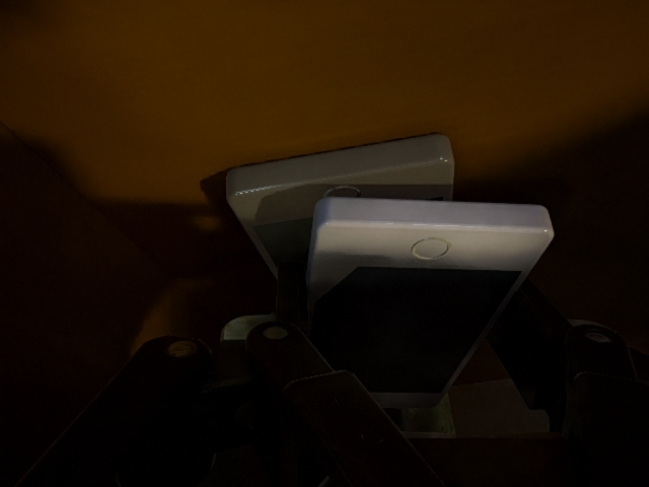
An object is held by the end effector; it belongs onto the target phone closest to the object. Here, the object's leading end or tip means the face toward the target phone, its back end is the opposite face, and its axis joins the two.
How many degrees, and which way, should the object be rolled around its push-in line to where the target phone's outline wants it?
15° counterclockwise.
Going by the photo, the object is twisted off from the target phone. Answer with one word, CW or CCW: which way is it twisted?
CW
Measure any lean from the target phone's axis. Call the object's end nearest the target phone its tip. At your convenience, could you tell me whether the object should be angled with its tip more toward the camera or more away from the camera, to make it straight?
Toward
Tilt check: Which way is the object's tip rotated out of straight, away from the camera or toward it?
The tip is rotated 10° away from the camera.
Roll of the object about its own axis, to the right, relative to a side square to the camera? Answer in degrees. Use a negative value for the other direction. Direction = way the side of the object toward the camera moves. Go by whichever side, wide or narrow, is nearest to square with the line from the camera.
13
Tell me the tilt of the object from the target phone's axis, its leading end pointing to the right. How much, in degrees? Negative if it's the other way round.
3
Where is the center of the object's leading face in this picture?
[390, 317]
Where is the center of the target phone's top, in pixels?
[362, 270]
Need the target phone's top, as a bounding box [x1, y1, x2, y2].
[220, 159, 457, 332]
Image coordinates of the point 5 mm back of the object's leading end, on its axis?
[391, 332]
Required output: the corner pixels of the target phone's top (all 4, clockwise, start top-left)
[220, 198], [457, 159], [446, 313], [309, 332]
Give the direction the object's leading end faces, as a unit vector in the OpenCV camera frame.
[-0.01, -0.82, 0.57]
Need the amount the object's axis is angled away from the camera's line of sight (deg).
62 degrees
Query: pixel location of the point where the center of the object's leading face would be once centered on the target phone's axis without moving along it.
[368, 319]
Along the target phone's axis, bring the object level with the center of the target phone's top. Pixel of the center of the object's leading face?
[383, 268]
